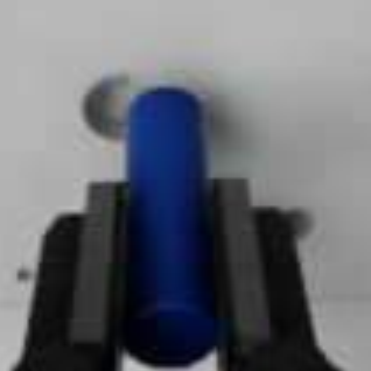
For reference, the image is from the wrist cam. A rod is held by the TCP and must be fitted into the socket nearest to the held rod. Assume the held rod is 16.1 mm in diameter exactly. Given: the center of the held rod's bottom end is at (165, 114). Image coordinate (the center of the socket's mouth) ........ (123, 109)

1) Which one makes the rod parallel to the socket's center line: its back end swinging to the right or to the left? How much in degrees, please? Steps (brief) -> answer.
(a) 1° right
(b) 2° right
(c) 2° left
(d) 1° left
Leading end at (165, 114)
30 mm back along its center line: (168, 237)
If it were straight, that would be at (163, 224)
The difference has a component of 6.5 px to the right
At about 5.64 px/mm, that's 6.5 / 5.64 = 1.2 mm
Its back end leans asin(1.2 / 30) = 2° that way, so its leading end points to the left
So: c
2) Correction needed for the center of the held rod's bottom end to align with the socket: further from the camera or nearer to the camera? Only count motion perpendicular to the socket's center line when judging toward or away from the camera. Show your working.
Leading end at (165, 114), socket at (123, 109)
Gap along the axis ≈ 5.6 mm
Pushed straight in, it lands at (165, 97)
Its miss has a component of 13.3 px nearer to the camera
Scale that way ≈ 3.92 px/mm
Offset = 13.3 / 3.92 = 3.4 mm
So: further
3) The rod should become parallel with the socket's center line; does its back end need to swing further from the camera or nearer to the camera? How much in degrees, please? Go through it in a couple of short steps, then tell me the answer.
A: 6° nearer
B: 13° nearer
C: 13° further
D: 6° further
If it were straight, the rod would be seen about 38° from end-on
It's seen about 44° from end-on
Its back end leans 44 - 38 = 6° further from the camera, so its leading end points nearer to the camera
So: A
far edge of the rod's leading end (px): (163, 143)
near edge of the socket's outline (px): (125, 75)
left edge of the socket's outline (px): (82, 108)
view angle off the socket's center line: 38°
